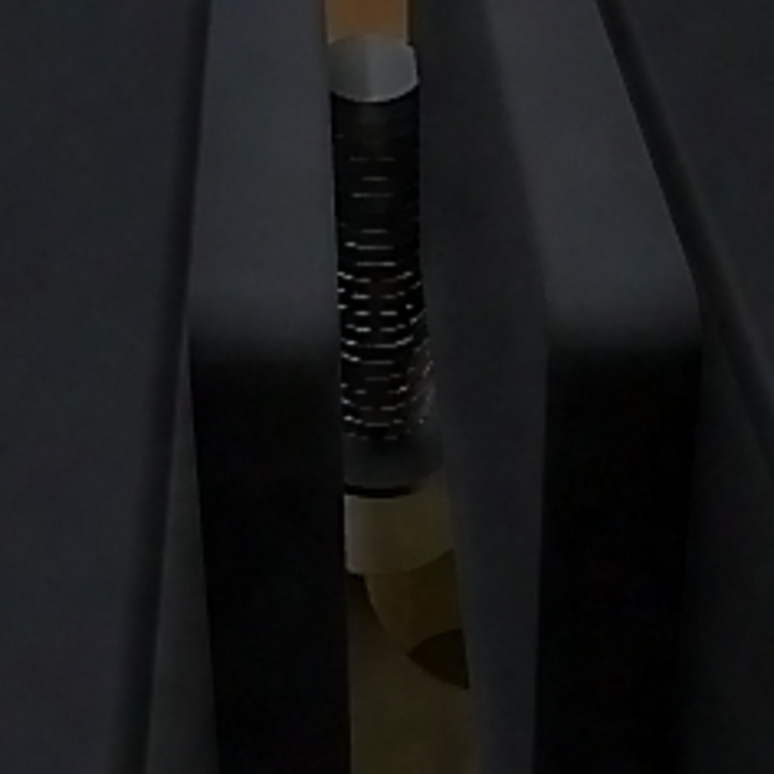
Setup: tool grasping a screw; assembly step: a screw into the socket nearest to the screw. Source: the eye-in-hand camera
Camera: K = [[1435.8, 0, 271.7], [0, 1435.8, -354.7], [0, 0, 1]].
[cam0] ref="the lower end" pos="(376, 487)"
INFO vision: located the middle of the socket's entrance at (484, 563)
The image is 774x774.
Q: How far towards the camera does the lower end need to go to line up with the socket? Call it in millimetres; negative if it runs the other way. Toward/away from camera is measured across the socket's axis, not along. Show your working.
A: Lower end at (376, 487), socket at (484, 563)
Gap along the axis ≈ 2.4 mm
Pushed straight in, it lands at (377, 518)
Its miss has a component of 39.3 px farther from the camera
Scale that way ≈ 19.56 px/mm
Offset = 39.3 / 19.56 = 2.0 mm
So: 2.0
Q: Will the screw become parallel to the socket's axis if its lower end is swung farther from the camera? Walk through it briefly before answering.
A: If it were straight, the screw would be seen about 34° from end-on
It's seen about 38° from end-on
Its upper end leans 38 - 34 = 4° farther from the camera, so its lower end points closer to the camera
So: yes
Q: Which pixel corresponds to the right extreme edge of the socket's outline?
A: (606, 569)
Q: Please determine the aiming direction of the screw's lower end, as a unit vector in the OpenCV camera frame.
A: [0.04, 0.93, 0.36]
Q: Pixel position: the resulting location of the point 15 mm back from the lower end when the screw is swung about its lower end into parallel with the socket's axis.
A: (368, 277)
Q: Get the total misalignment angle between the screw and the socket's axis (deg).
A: 4
